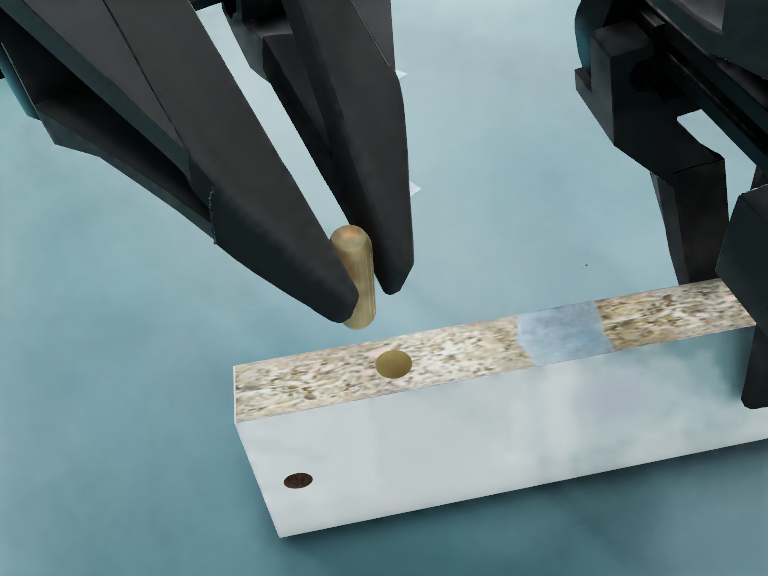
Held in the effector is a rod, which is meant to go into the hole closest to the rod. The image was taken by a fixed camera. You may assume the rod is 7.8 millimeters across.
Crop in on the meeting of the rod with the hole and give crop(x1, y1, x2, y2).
crop(260, 190, 510, 440)
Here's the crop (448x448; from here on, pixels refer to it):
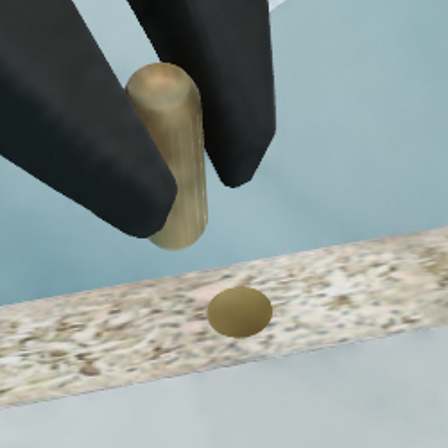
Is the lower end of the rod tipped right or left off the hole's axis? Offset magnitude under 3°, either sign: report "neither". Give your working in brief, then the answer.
Lower end at (174, 229)
20 mm back along its center line: (162, 117)
If it were straight, that would be at (159, 93)
The difference has a component of 2.3 px right
At about 10.1 px/mm, that's 2.3 / 10.1 = 0.2 mm
Its rear end leans asin(0.2 / 20) = 1° that way, so its lower end points left
Final answer: neither
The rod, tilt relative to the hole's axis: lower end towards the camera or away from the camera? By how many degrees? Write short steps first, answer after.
If it were straight, the rod would be seen about 43° from end-on
It's seen about 33° from end-on
Its rear end leans 43 - 33 = 10° towards the camera, so its lower end points away from the camera
Final answer: 10° away
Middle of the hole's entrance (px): (239, 312)
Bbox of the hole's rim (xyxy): [206, 287, 272, 338]
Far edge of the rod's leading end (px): (172, 202)
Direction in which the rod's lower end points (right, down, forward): [0.03, 0.59, 0.81]
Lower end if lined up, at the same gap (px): (233, 221)
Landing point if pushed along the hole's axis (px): (185, 319)
